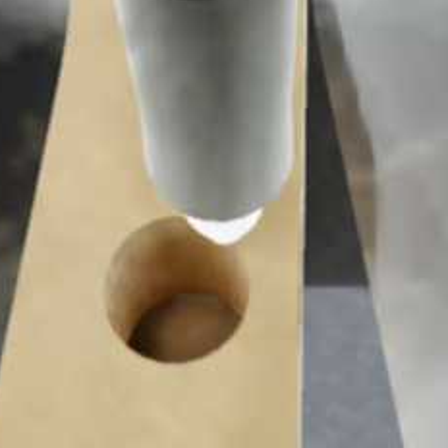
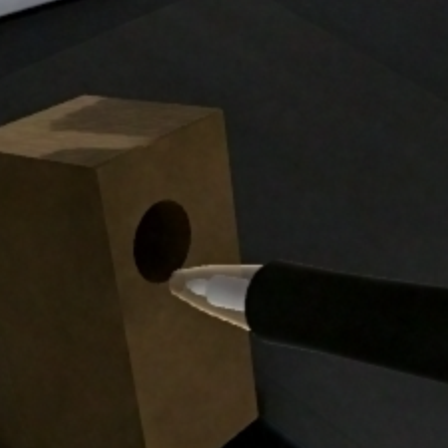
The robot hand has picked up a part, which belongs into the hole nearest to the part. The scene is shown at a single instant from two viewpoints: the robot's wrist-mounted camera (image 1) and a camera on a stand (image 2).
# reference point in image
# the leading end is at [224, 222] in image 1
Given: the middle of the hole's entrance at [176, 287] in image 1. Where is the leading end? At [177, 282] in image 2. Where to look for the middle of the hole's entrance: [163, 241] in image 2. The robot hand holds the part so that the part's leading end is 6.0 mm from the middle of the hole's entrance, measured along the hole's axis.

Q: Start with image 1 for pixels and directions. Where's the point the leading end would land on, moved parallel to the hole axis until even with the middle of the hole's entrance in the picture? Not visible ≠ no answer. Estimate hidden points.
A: [227, 248]
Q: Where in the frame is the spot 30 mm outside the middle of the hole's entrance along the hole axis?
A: [149, 145]
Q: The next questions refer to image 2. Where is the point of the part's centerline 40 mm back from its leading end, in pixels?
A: [420, 329]
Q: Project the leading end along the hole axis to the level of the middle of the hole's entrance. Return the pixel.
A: [147, 274]
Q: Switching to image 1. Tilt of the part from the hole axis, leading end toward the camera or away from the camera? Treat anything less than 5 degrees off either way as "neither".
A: neither
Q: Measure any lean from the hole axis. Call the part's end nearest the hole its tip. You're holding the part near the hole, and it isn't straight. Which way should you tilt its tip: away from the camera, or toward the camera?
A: toward
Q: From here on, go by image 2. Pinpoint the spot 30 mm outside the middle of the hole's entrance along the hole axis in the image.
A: [330, 278]
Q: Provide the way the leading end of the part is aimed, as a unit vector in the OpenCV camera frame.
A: [-0.74, -0.15, 0.66]
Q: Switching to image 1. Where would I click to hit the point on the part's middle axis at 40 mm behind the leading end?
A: [208, 26]
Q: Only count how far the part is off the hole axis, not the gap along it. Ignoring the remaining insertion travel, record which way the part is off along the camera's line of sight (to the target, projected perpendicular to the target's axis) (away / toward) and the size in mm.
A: Away, 2.7 mm
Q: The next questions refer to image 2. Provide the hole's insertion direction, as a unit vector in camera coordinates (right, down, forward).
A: [-0.76, -0.20, 0.62]
